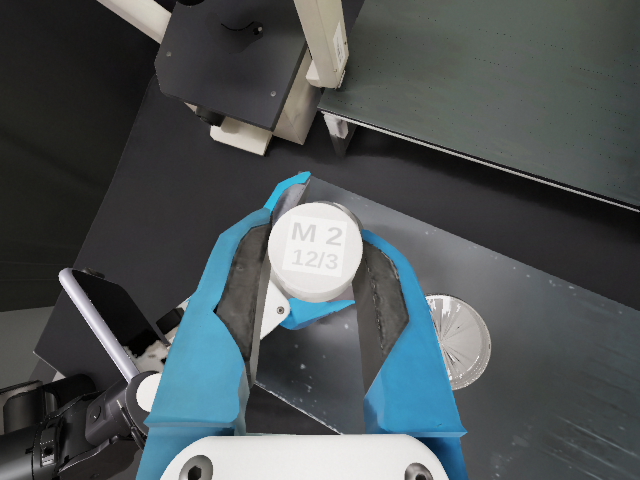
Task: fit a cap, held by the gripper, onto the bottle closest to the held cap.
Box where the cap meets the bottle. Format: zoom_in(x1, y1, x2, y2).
zoom_in(180, 120, 400, 340)
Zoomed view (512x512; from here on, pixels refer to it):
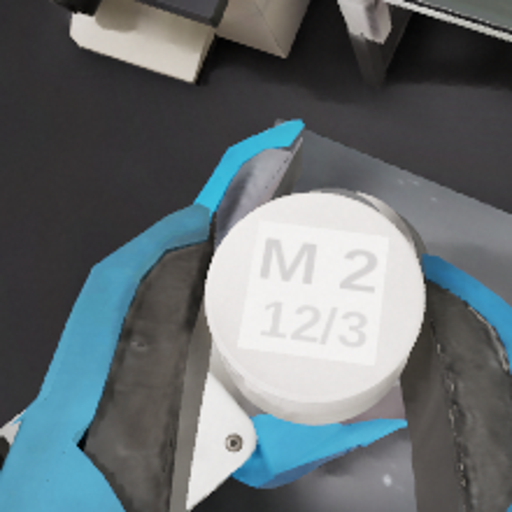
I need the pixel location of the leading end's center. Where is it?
(314, 327)
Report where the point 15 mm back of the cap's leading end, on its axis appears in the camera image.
(315, 308)
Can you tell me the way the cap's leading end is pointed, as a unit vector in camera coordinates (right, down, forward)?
[-0.02, 0.31, 0.95]
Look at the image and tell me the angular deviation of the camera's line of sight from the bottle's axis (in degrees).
12
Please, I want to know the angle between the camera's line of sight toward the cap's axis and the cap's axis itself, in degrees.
14
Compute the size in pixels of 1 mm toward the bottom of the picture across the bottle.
3.7
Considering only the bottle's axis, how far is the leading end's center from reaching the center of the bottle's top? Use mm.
Can't tell exactly from nearly end-on: about 23 to 42 mm. A look from the side would help.
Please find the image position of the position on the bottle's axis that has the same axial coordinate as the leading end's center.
(303, 233)
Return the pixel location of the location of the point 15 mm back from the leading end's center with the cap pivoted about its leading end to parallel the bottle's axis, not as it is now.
(300, 325)
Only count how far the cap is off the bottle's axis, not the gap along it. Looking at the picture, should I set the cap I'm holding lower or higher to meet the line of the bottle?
higher
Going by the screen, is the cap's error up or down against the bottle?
The error is down on the screen.
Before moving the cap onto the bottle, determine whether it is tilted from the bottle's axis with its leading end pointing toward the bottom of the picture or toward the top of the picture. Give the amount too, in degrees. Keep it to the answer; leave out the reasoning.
13 deg down
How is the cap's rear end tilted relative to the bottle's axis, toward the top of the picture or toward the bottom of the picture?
Up
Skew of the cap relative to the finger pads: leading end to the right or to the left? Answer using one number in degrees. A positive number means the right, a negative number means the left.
+2
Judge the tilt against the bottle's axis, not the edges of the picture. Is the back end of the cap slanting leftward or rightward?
It slants rightward.
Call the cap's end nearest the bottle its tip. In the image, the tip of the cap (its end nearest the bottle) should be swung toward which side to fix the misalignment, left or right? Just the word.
right
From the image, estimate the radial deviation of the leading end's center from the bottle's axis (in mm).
21
